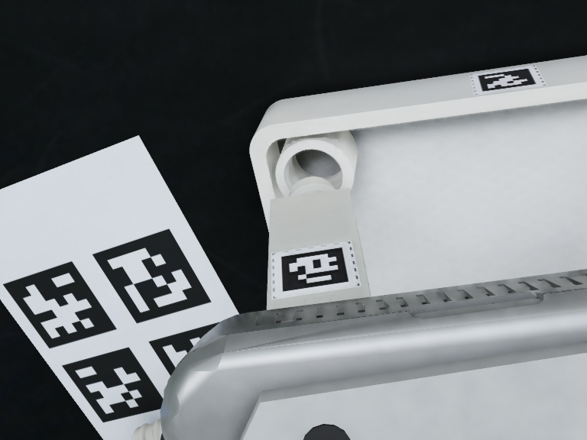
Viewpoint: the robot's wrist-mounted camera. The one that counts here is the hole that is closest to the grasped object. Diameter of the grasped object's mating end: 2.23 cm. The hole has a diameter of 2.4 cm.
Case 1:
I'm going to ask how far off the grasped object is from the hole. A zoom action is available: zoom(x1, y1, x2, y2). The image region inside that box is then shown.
zoom(220, 110, 420, 310)
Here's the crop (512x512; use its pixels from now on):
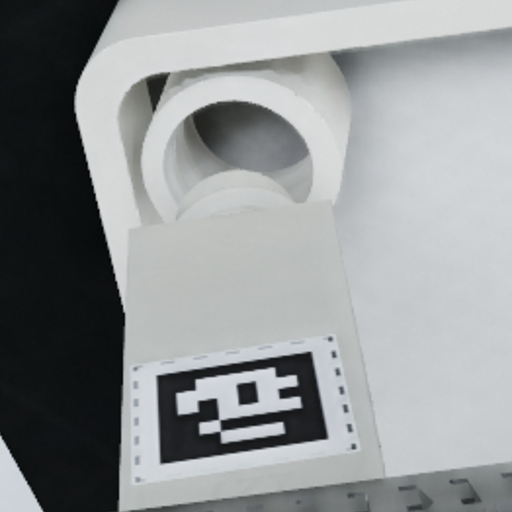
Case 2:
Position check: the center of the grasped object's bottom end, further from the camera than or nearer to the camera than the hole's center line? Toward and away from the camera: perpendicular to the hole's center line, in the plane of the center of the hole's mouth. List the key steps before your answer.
Leading end at (236, 223), hole at (237, 169)
Gap along the axis ≈ 4.3 mm
Pushed straight in, it lands at (239, 211)
Its miss has a component of 40.1 px further from the camera
Scale that way ≈ 5.45 px/mm
Offset = 40.1 / 5.45 = 7.4 mm
Answer: Further
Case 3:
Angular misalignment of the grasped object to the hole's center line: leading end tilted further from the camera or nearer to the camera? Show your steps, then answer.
Leading end at (236, 223)
50 mm back along its center line: (251, 388)
If it were straight, that would be at (193, 390)
The difference has a component of 14.7 px nearer to the camera
At about 6.06 px/mm, that's 14.7 / 6.06 = 2.4 mm
Its tail end leans asin(2.4 / 50) = 3° that way, so its leading end points further from the camera
Answer: Further
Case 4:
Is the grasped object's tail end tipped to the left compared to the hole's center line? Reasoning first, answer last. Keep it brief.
Leading end at (236, 223)
50 mm back along its center line: (251, 388)
If it were straight, that would be at (193, 390)
The difference has a component of 54.6 px to the right
At about 7.27 px/mm, that's 54.6 / 7.27 = 7.5 mm
Its tail end leans asin(7.5 / 50) = 9° that way, so its leading end points to the left
Answer: No
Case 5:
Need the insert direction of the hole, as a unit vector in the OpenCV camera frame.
[0.14, -0.49, 0.86]
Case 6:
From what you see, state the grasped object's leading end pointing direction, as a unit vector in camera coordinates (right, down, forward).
[-0.01, -0.48, 0.88]
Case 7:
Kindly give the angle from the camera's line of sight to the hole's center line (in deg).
27
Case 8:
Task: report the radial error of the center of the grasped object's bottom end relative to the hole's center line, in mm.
7.6
